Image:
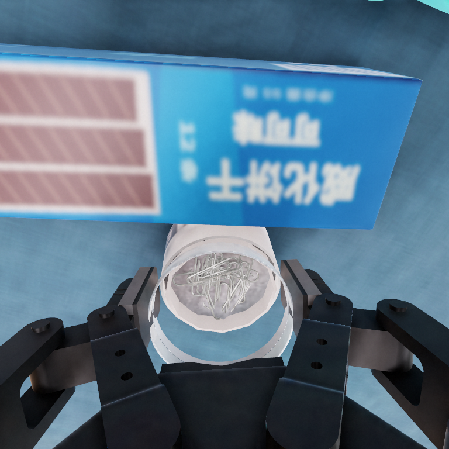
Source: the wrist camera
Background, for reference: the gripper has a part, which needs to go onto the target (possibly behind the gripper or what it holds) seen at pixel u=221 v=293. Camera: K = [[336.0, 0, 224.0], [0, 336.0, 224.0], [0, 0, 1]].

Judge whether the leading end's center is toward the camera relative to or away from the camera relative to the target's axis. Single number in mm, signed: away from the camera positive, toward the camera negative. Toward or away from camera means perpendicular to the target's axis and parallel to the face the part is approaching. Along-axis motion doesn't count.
-0.1
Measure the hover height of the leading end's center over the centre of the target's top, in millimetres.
7.7 mm
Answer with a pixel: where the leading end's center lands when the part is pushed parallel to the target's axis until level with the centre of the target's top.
(219, 293)
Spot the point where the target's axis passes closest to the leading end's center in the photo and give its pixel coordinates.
(222, 304)
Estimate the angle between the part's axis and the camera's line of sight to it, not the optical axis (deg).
28°
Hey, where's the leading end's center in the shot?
(220, 304)
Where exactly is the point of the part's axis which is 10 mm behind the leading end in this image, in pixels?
(221, 316)
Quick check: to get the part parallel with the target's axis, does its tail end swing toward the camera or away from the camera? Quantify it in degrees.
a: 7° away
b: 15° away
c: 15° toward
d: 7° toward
b
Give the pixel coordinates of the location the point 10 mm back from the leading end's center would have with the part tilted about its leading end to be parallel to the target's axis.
(221, 321)
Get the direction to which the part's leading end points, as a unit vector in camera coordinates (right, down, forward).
[-0.04, -0.24, 0.97]
